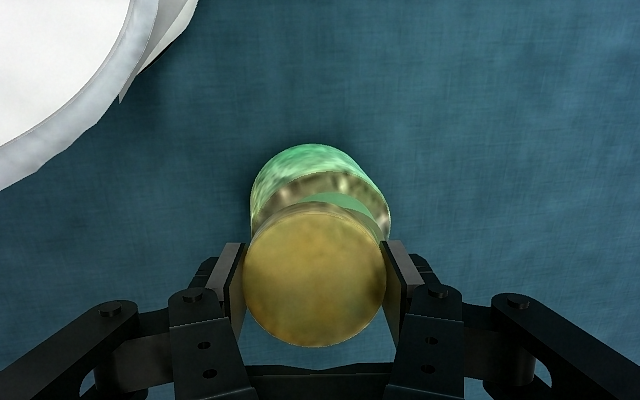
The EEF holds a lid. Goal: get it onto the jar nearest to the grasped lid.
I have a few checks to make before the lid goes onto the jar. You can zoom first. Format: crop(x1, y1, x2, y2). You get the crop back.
crop(190, 110, 460, 380)
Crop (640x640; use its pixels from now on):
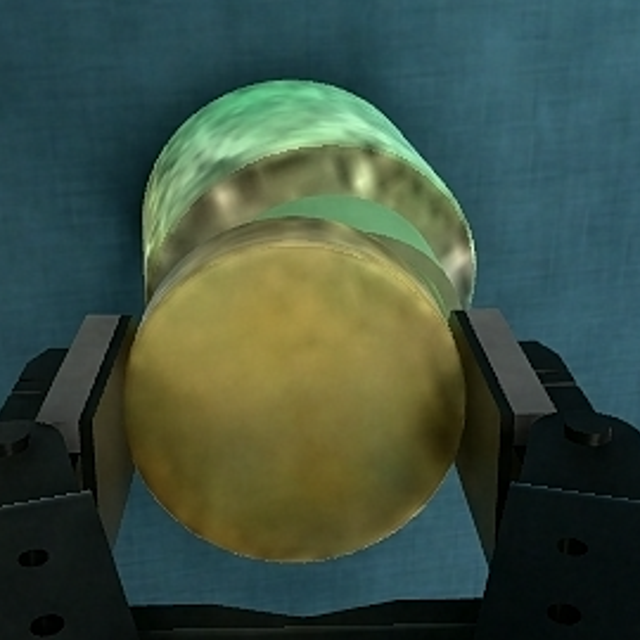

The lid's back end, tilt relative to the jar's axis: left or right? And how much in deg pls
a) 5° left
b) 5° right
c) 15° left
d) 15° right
a

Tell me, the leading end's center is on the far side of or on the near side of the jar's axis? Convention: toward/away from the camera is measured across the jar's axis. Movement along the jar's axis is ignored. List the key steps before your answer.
Leading end at (293, 369), jar at (336, 349)
Gap along the axis ≈ 9.0 mm
Pushed straight on, it lands at (283, 337)
Its miss has a component of 29.4 px to the near side
Scale that way ≈ 5.27 px/mm
Offset = 29.4 / 5.27 = 5.6 mm
Final answer: near side

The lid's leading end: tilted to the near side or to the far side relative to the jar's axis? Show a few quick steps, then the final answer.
If it were straight, the lid would be seen about 36° from end-on
It's seen about 22° from end-on
Its back end leans 36 - 22 = 14° to the near side, so its leading end points to the far side
Final answer: far side
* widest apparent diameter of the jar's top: 265 px
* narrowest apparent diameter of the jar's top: 216 px
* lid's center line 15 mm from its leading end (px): (294, 411)
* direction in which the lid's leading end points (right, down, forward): [-0.02, -0.24, 0.97]
